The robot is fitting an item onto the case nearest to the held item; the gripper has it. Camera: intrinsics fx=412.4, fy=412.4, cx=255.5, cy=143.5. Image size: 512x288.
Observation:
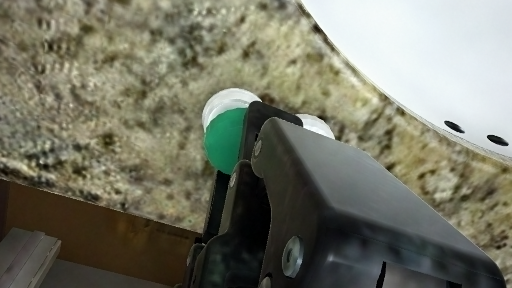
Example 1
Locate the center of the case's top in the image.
(234, 127)
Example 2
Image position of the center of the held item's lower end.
(244, 137)
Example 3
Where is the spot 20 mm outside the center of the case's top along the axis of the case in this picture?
(232, 148)
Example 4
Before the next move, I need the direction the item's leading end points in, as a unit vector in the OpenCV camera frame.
[-0.04, -0.72, 0.70]
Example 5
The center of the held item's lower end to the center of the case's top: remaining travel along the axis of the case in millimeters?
16 mm
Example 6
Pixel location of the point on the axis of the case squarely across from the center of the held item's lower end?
(233, 143)
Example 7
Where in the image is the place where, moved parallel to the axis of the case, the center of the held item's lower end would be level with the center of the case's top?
(244, 120)
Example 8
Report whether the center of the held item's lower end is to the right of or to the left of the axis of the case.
Right
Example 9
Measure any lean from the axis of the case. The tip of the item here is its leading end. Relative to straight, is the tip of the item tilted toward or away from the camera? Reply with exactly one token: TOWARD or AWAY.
TOWARD
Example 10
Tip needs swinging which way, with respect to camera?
Away from the camera.
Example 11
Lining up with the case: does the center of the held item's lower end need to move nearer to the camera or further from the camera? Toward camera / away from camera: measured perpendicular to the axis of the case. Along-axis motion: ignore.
Further
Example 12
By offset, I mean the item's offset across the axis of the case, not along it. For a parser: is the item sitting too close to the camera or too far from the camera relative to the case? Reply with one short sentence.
It is too close to the camera.
